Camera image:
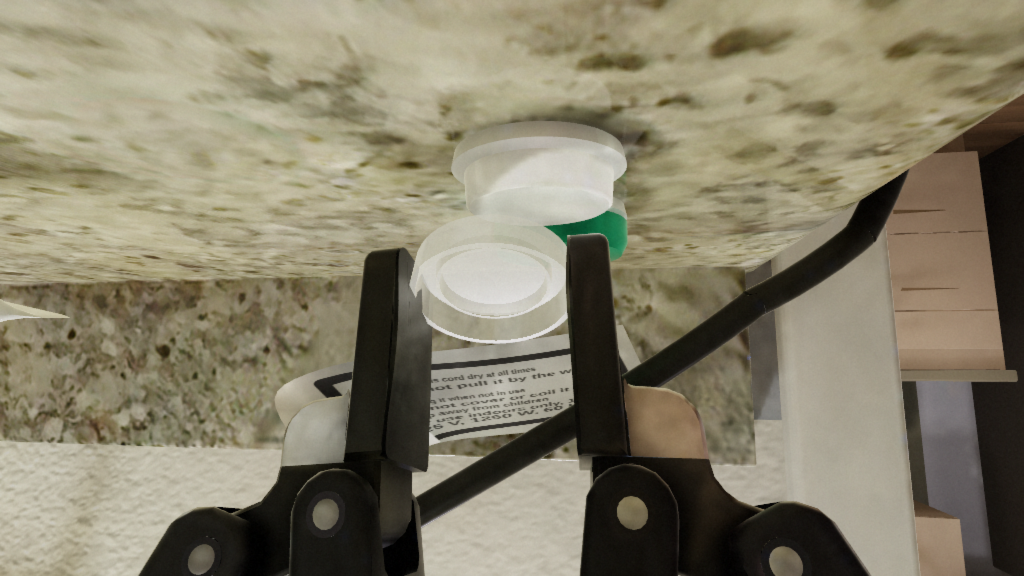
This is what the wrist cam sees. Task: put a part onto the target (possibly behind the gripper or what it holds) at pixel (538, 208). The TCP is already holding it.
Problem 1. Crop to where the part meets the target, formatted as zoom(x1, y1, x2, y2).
zoom(260, 80, 700, 520)
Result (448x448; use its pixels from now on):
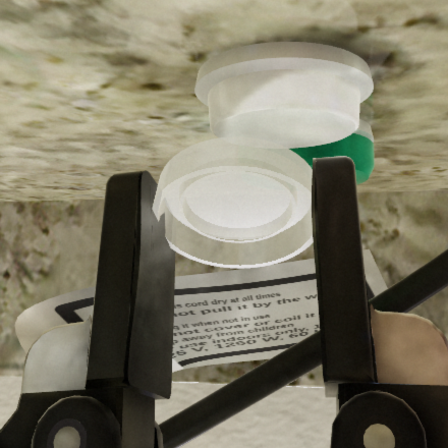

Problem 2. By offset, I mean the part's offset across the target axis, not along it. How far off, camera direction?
8 mm too far from the camera.

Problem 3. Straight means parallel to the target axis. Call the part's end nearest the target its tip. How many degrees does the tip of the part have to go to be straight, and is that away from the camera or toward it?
27.7°, toward the camera

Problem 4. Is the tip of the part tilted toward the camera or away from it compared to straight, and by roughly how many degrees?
Away from the camera, 27.7°

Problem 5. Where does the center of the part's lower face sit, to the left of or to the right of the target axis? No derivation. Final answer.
left
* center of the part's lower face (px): (238, 193)
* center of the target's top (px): (283, 131)
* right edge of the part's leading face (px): (319, 193)
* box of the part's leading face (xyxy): [158, 136, 318, 237]
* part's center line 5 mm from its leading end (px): (237, 214)
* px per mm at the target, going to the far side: 1.6
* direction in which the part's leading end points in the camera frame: [0.01, -0.81, 0.59]
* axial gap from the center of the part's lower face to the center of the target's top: 1.0 cm
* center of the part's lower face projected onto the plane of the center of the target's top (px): (238, 143)
